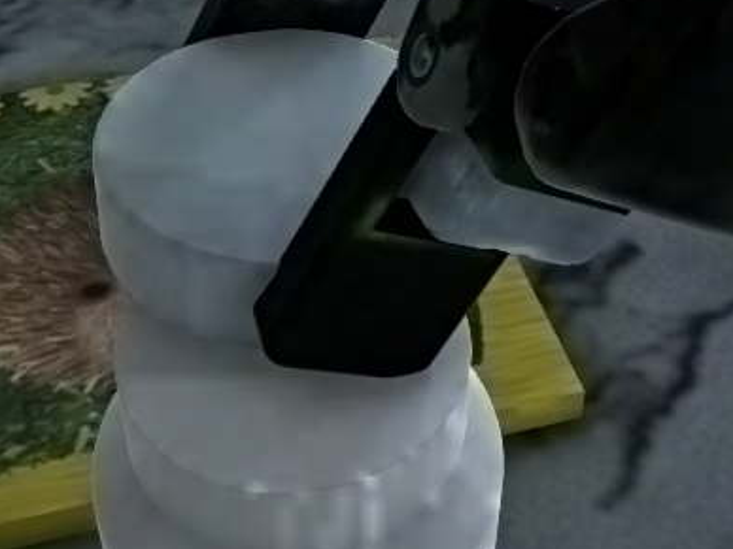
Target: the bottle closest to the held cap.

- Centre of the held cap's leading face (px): x=288, y=211
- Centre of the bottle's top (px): x=294, y=339
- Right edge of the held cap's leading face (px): x=469, y=207
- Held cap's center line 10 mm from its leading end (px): x=288, y=151
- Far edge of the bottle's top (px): x=288, y=217
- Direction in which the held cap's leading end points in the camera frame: [-0.06, 0.81, 0.58]
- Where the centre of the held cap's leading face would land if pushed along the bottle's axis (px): x=288, y=219
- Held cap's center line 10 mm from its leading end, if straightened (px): x=285, y=151
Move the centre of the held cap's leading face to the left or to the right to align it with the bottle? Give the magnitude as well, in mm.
0.0 mm
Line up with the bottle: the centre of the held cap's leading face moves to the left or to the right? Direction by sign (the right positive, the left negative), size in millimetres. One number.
0.0
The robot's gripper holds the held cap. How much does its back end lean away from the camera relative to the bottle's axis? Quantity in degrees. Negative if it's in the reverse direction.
1
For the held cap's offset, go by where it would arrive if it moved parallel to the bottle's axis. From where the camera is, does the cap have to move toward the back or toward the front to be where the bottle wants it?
front
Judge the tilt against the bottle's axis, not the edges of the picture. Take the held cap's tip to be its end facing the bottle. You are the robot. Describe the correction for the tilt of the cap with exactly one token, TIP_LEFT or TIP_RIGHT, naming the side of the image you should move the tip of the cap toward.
TIP_RIGHT
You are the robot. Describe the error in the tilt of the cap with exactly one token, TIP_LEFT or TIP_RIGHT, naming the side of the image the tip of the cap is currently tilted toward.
TIP_LEFT
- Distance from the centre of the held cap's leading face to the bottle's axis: 20.2 mm
